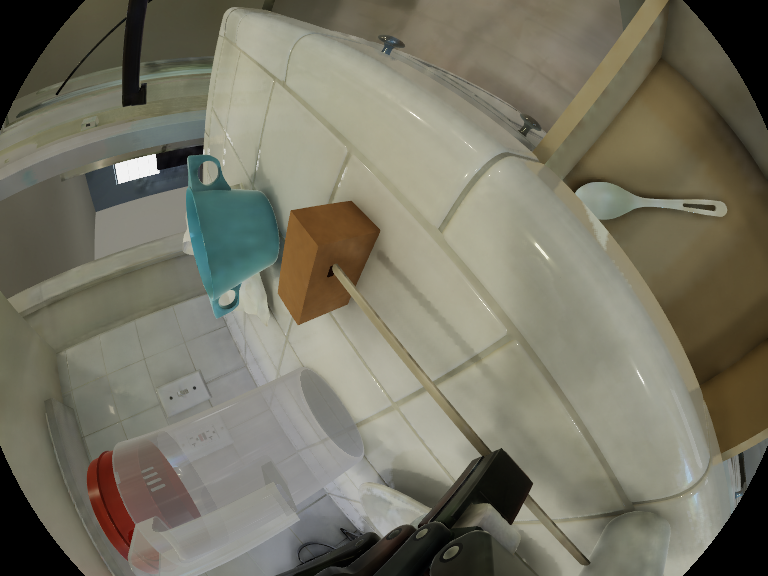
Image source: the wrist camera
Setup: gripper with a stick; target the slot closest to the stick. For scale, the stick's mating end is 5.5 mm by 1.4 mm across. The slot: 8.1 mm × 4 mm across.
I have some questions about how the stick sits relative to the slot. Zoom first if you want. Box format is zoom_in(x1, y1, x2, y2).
zoom_in(290, 220, 390, 320)
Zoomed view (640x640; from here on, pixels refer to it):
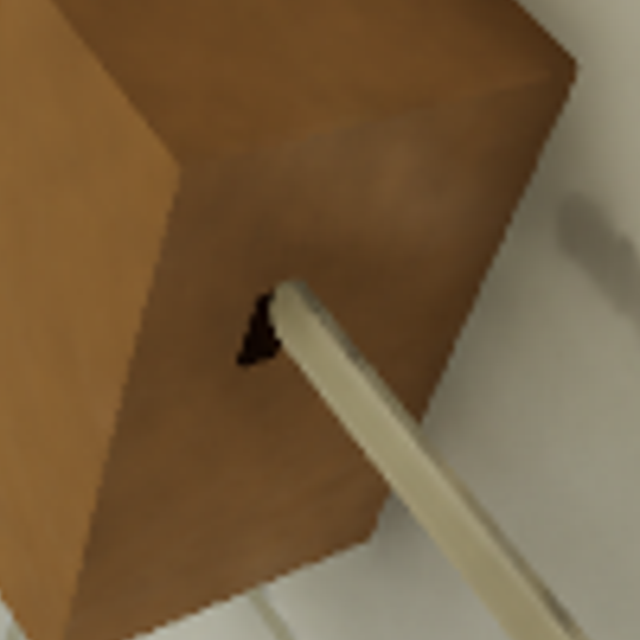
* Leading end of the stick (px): (280, 296)
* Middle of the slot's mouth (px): (268, 327)
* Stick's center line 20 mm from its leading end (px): (447, 510)
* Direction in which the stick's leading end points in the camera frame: [-0.60, -0.71, 0.36]
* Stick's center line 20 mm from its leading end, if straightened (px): (450, 510)

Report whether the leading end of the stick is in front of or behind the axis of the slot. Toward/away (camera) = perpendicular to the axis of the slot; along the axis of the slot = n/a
In front

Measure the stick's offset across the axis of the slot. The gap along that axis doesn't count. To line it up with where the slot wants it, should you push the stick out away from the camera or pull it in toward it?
Push out

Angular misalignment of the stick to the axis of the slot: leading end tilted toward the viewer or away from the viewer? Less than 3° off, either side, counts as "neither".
neither

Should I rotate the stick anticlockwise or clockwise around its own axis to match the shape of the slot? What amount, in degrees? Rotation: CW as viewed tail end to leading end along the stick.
Unclear from this view: probably between 34° clockwise and 3° anticlockwise. A closer look or another angle would help.
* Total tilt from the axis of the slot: 1°
